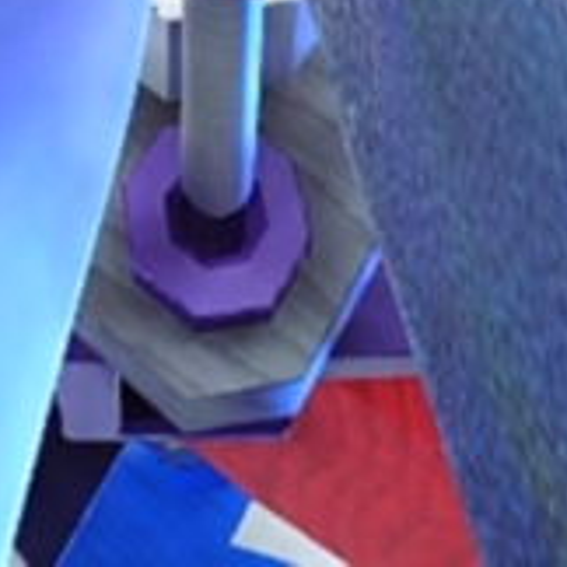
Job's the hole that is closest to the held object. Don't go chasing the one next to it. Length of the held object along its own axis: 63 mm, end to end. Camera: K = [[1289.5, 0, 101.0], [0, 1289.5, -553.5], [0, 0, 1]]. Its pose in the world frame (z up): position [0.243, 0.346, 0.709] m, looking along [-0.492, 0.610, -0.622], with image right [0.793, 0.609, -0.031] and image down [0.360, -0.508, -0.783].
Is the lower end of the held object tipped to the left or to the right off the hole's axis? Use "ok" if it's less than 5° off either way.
ok
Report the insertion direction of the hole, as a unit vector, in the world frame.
[0.00, 0.00, -1.00]
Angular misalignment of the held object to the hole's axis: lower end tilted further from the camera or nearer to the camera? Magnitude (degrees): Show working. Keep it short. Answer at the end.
Lower end at [215, 197]
30 mm back along its center line: [222, 12]
If it were straight, that would be at [224, 50]
The difference has a component of 38.8 px further from the camera
At about 11.21 px/mm, that's 38.8 / 11.21 = 3.5 mm
Its back end leans asin(3.5 / 30) = 7° that way, so its lower end points nearer to the camera
Answer: Nearer, 7°
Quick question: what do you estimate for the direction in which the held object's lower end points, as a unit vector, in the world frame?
[0.07, -0.09, -0.99]
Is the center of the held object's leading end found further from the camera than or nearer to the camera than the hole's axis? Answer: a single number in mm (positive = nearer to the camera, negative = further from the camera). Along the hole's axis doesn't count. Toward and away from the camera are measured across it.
-0.5
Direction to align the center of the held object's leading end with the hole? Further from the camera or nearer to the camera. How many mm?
Nearer, 0.5 mm
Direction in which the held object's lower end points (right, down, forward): [0.03, 0.85, 0.53]
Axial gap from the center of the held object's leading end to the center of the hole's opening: 1.9 mm
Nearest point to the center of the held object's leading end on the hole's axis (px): [216, 203]
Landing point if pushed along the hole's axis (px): [215, 205]
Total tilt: 7°
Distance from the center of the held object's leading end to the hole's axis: 0.6 mm
